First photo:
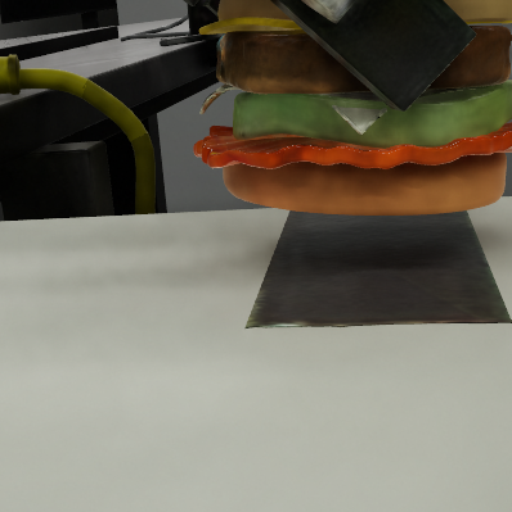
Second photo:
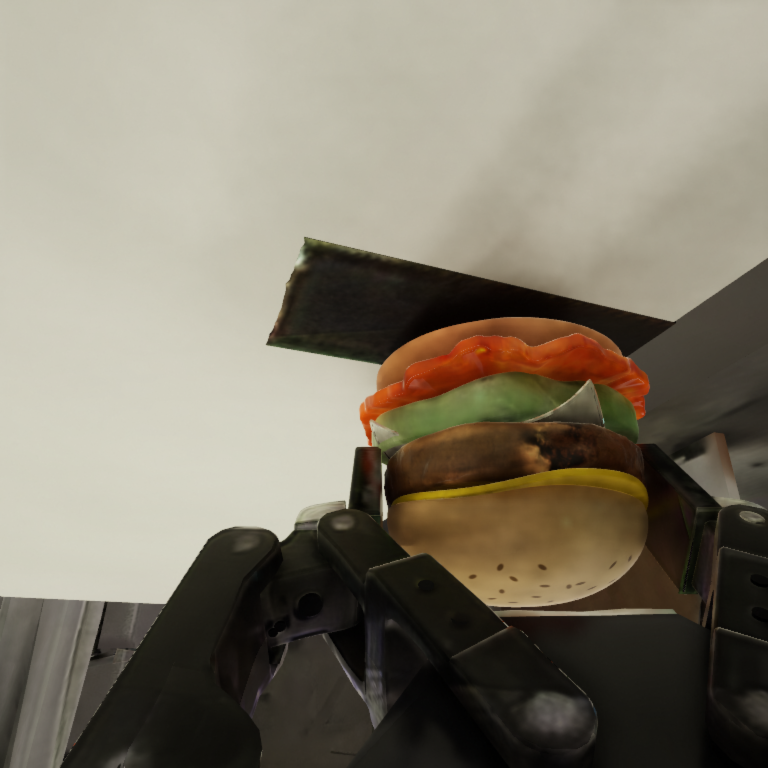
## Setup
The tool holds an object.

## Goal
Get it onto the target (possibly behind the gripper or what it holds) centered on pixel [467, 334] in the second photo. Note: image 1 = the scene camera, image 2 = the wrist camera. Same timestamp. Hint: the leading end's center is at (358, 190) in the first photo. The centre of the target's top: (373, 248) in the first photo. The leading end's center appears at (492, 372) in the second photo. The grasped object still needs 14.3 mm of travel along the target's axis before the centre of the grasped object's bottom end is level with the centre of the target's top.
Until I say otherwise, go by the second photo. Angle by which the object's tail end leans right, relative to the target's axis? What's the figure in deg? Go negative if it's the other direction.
-1
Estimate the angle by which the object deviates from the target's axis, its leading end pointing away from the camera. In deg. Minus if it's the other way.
-5
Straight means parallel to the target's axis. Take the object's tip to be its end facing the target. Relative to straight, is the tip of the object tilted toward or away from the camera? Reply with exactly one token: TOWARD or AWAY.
TOWARD
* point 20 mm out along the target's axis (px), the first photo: (371, 171)
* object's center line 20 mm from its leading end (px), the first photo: (362, 112)
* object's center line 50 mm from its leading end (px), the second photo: (511, 547)
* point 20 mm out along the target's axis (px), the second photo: (473, 392)
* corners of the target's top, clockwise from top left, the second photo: (303, 236), (676, 322), (573, 398), (265, 345)
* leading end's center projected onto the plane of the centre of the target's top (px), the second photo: (487, 331)
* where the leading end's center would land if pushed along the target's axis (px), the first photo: (360, 244)
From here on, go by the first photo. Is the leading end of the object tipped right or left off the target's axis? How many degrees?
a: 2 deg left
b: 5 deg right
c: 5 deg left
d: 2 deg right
c
